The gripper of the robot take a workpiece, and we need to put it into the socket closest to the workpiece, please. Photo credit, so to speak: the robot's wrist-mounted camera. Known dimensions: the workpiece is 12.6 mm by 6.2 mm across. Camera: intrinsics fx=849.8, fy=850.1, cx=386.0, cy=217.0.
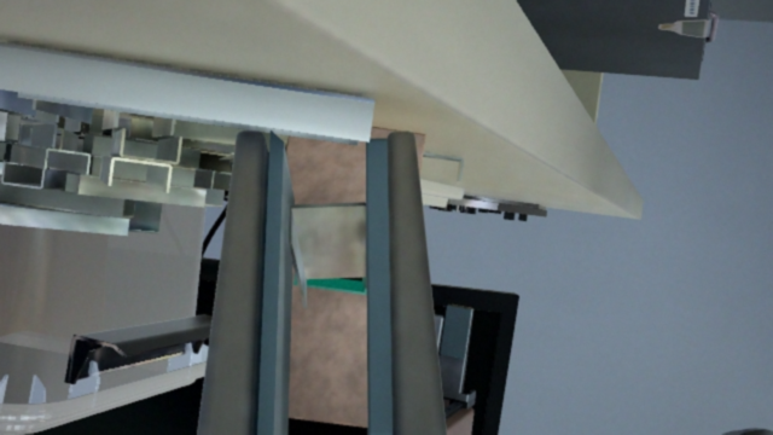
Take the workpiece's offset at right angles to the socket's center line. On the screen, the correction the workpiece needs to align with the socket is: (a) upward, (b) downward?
(a) upward
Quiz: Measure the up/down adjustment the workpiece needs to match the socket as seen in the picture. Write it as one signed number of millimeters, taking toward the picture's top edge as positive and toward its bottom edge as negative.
+2.8 mm
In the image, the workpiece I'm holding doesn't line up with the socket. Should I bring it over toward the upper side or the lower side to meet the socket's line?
upper
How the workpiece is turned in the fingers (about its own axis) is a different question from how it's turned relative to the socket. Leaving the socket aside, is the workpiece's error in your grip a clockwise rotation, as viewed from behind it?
No
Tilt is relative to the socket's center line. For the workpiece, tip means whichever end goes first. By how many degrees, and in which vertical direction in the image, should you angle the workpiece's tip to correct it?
24° up
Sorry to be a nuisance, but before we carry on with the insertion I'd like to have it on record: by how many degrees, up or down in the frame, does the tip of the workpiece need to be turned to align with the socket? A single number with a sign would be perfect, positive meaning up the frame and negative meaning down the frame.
+24°
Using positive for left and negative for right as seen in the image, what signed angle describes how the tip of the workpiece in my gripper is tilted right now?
-2°
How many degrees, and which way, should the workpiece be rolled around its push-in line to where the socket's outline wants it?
10° clockwise.
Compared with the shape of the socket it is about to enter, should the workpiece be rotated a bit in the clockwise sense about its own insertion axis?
Yes
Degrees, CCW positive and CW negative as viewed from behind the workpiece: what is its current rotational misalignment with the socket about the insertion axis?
10°
